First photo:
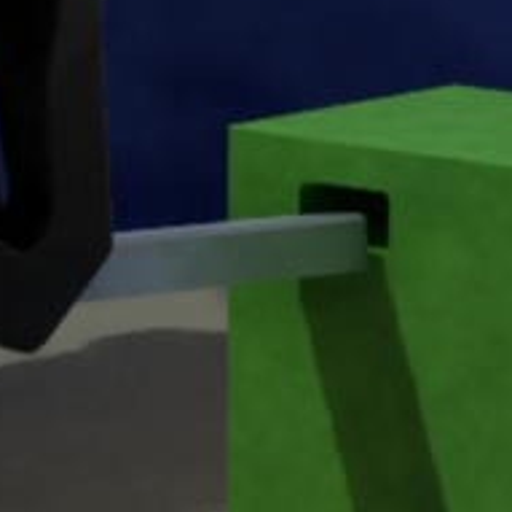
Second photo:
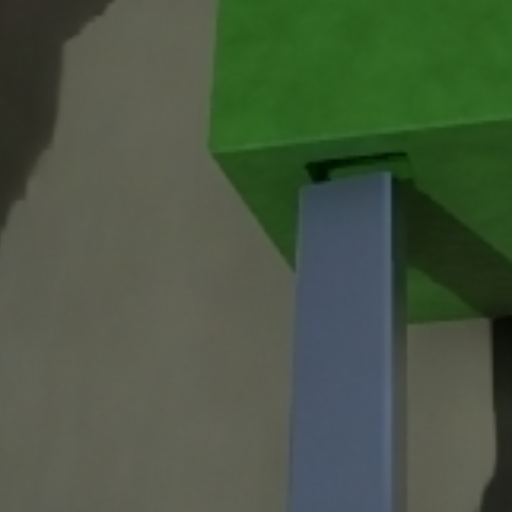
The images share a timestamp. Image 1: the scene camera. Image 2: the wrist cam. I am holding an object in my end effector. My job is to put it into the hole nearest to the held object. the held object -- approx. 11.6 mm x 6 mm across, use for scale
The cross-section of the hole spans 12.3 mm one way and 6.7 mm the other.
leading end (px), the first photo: [324, 243]

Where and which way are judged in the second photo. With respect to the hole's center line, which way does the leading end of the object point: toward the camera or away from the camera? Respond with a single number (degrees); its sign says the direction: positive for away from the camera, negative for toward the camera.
+3

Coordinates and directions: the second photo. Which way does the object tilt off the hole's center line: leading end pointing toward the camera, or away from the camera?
away
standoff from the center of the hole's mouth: 1.2 mm
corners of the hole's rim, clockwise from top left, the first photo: [299, 179], [389, 192], [389, 256], [298, 242]
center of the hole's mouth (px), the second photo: [360, 170]
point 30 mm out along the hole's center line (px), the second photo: [362, 417]
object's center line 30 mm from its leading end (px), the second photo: [347, 430]
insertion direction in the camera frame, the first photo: [0.64, -0.14, 0.76]
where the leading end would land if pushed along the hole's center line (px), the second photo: [351, 182]
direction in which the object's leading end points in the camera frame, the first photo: [0.64, -0.08, 0.76]
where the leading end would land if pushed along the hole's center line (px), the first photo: [331, 241]
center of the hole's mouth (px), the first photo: [344, 217]
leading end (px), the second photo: [351, 190]

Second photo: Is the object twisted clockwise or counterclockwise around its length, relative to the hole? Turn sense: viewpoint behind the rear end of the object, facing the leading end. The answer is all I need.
counterclockwise

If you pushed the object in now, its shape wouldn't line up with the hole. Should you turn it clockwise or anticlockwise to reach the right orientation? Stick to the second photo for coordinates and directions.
Turn it clockwise.
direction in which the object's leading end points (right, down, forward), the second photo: [0.02, -0.88, 0.47]
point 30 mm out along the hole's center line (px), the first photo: [158, 254]
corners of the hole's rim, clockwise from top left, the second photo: [302, 162], [406, 150], [416, 177], [316, 188]
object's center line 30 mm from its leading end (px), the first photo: [138, 262]

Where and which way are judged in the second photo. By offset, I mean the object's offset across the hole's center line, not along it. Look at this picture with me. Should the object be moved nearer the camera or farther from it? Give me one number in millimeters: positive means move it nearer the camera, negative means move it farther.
+3.0 mm

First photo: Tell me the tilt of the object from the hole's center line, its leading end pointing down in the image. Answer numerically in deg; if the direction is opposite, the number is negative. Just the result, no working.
+3

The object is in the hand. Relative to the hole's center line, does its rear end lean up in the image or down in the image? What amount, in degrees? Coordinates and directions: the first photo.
up, 3 deg
